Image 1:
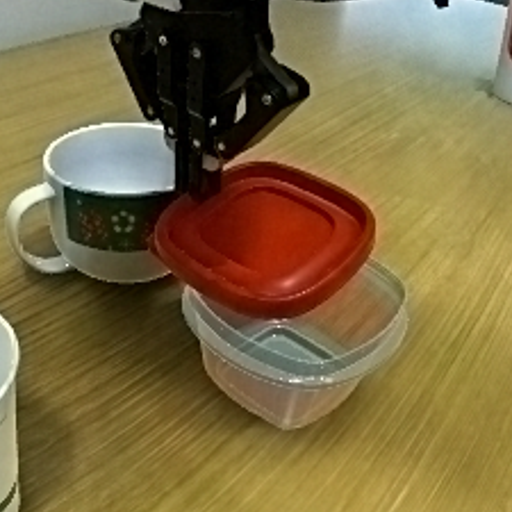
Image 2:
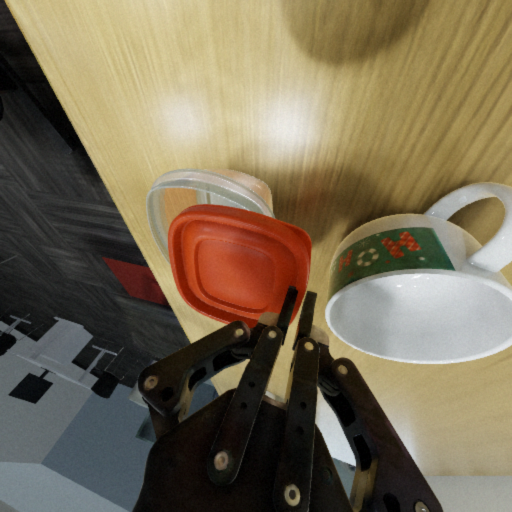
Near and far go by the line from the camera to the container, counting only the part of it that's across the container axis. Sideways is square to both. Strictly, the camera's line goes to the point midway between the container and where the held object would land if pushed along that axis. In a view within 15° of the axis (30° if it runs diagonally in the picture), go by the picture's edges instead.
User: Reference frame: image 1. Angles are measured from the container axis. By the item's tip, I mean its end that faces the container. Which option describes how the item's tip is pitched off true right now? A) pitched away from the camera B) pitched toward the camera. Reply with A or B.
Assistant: A
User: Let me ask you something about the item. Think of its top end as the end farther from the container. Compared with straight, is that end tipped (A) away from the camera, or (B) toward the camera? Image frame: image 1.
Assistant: B
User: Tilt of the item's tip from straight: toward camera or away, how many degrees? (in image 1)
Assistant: Away, 8°
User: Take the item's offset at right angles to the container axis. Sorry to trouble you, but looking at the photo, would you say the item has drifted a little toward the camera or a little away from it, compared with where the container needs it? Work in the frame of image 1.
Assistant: away
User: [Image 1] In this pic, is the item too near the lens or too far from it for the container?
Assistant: Too far
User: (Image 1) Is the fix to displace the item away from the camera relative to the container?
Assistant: No
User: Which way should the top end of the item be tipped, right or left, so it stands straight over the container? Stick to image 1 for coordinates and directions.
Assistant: It should be tipped right.
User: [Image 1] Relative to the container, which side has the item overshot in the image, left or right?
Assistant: Left
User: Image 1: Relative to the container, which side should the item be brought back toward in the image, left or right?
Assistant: Right
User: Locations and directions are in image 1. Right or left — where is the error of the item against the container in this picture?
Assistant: Left
